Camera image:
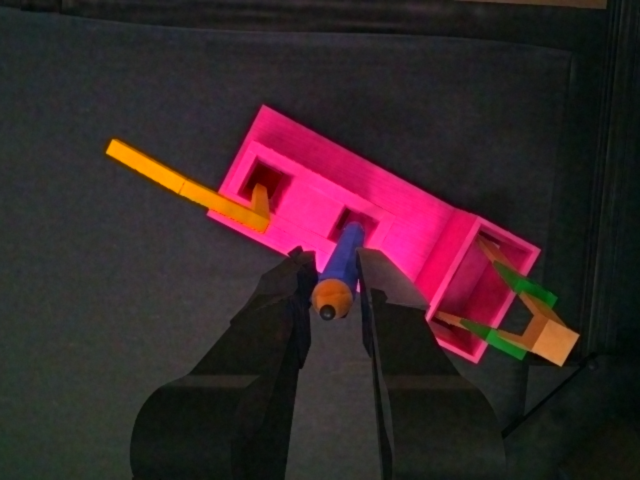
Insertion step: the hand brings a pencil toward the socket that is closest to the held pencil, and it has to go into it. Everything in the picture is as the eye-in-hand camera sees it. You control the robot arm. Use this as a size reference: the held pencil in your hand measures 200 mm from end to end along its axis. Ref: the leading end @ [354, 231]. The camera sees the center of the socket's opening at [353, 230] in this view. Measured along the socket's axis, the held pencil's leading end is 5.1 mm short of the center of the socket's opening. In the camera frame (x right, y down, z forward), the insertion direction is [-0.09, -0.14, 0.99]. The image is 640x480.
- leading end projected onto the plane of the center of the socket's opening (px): [353, 230]
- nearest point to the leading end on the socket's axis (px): [354, 231]
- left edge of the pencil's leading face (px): [344, 231]
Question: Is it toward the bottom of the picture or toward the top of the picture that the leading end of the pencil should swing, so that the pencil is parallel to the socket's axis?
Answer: up
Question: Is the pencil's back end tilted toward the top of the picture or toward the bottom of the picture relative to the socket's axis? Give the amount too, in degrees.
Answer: up, 2°
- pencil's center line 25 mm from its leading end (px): [352, 236]
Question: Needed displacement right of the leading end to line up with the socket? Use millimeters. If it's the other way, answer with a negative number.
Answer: 0.0
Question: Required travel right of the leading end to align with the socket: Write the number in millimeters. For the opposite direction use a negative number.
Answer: 0.0
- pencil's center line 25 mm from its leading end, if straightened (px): [361, 238]
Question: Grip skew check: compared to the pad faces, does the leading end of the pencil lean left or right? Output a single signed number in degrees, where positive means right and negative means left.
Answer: 0
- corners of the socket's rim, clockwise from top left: [345, 204], [379, 221], [360, 255], [327, 238]
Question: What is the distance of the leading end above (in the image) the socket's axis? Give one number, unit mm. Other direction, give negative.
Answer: 0.0
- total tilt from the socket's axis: 10°
